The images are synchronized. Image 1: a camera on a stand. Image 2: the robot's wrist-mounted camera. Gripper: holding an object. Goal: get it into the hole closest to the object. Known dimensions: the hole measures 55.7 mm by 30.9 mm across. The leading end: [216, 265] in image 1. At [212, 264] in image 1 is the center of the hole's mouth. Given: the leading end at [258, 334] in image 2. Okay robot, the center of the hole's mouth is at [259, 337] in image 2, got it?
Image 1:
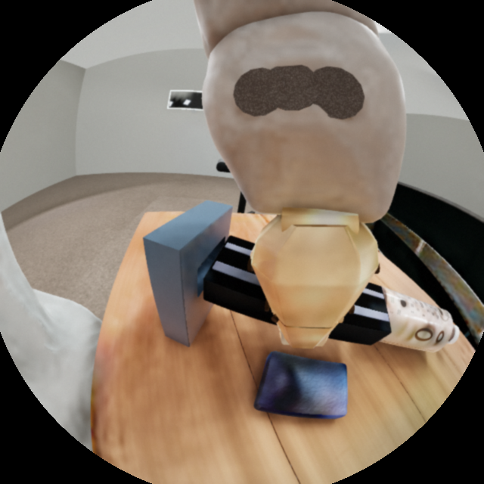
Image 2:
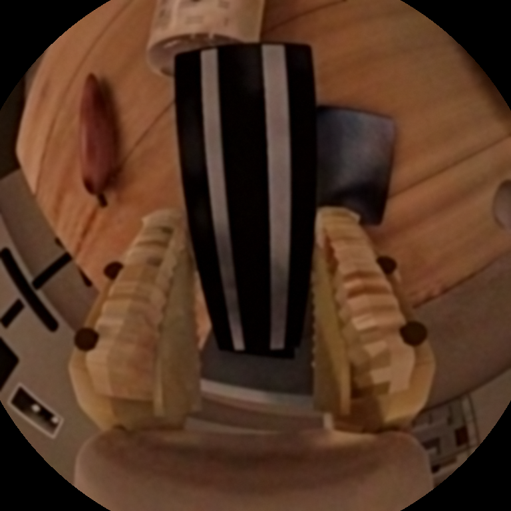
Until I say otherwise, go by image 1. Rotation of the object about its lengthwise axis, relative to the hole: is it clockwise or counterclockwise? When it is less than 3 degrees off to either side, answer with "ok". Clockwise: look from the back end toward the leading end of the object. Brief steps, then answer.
Across its leading end, its midline runs from [202, 290] to [227, 246]
Matched to the hole, that would run from [202, 286] to [226, 250]
So it's rolled about 11° counterclockwise
Answer: Counterclockwise

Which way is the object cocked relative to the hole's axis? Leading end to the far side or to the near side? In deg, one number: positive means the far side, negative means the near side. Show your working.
If it were straight, the object would be seen about 75° from end-on
It's seen about 78° from end-on
Its back end leans 78 - 75 = 3° to the far side, so its leading end points to the near side
Answer: -3

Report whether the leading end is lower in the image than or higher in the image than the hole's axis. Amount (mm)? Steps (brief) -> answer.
Leading end at [216, 265], hole at [212, 264]
Gap along the axis ≈ 3.7 mm
Pushed straight in, it lands at [212, 264]
Its miss has a component of 0.0 px toward the bottom of the picture
Scale that way ≈ 1.17 px/mm
Offset = 0.0 / 1.17 = 0.0 mm
Answer: 0.0 mm

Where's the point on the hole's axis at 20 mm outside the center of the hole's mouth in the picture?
[234, 271]

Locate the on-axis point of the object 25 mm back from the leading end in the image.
[244, 275]

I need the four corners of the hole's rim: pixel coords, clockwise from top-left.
[225, 235], [222, 261], [197, 298], [197, 268]

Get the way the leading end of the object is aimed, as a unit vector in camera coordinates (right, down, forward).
[-0.94, -0.32, 0.12]

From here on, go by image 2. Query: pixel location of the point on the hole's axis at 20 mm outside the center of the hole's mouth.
[258, 320]

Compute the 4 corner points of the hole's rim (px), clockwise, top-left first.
[228, 317], [298, 324], [295, 359], [216, 348]

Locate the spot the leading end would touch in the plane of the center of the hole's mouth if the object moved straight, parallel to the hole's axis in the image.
[259, 337]

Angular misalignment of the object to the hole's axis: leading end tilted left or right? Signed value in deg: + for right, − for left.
0
